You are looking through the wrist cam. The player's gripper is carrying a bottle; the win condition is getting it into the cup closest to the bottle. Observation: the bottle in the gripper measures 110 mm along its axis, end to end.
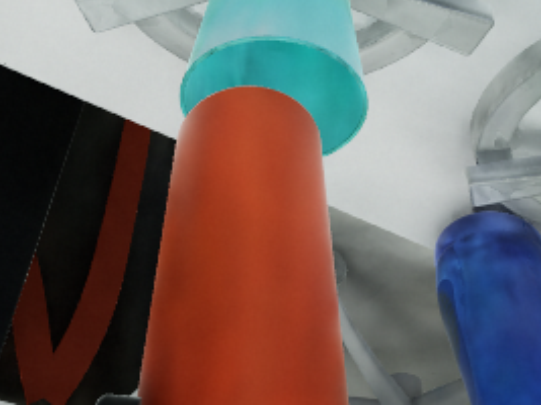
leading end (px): (248, 143)
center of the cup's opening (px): (272, 106)
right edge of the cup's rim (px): (362, 114)
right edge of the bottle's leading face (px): (319, 146)
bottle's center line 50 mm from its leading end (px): (252, 315)
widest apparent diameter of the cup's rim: 178 px
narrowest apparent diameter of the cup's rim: 121 px
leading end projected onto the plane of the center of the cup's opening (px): (252, 106)
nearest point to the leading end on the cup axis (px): (269, 143)
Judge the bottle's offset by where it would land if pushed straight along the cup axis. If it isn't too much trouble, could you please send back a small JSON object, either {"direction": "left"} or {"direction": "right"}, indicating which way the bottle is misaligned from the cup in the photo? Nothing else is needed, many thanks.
{"direction": "left"}
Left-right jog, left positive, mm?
-5.2 mm
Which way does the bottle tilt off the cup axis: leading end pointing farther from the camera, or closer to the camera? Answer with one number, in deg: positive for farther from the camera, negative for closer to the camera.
14
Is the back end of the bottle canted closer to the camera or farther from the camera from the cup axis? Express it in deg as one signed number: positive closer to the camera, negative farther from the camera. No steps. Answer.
14
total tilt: 14 degrees
